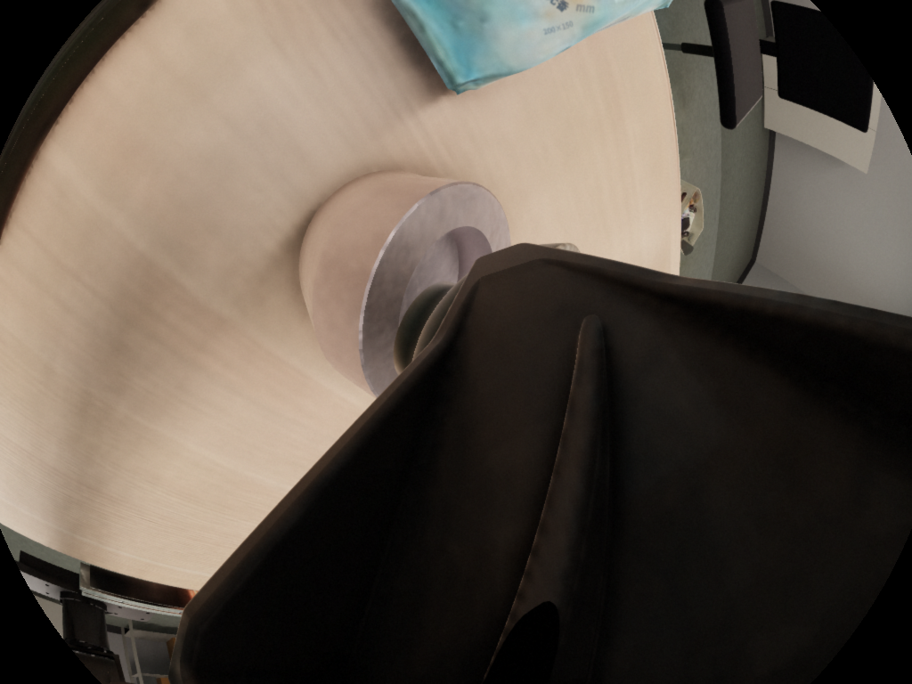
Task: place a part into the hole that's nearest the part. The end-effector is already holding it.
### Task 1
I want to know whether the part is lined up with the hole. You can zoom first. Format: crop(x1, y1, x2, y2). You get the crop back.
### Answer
crop(0, 120, 490, 610)
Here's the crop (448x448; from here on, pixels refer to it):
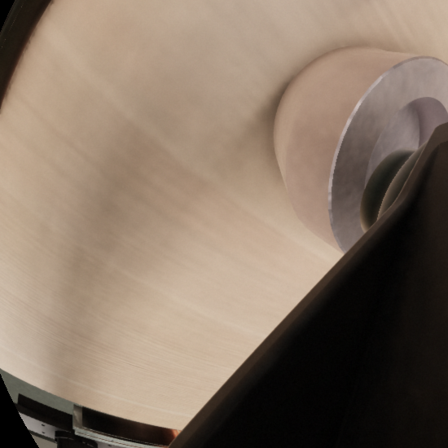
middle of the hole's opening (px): (415, 167)
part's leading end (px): (395, 195)
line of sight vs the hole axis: 58.9°
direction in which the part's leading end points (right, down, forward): [-0.79, -0.37, 0.48]
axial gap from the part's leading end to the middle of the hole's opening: 17 mm
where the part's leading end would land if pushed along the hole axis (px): (360, 179)
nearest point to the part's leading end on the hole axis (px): (446, 179)
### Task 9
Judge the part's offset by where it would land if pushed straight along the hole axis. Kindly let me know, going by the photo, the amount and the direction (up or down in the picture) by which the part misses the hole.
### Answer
Down, 13 mm
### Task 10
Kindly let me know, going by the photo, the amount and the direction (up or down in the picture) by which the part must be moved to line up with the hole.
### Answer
Up, 13 mm
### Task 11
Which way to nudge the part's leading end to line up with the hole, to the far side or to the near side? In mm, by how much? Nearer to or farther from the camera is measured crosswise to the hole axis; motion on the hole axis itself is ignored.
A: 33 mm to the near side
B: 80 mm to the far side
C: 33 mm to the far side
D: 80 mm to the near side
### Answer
C
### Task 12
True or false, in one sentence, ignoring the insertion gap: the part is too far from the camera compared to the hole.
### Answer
False, it is not too far from the camera.
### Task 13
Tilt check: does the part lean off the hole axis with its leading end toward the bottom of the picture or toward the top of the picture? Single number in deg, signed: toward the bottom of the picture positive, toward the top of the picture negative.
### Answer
-0.6
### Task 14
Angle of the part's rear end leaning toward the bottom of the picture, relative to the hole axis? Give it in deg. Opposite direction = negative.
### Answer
0.6
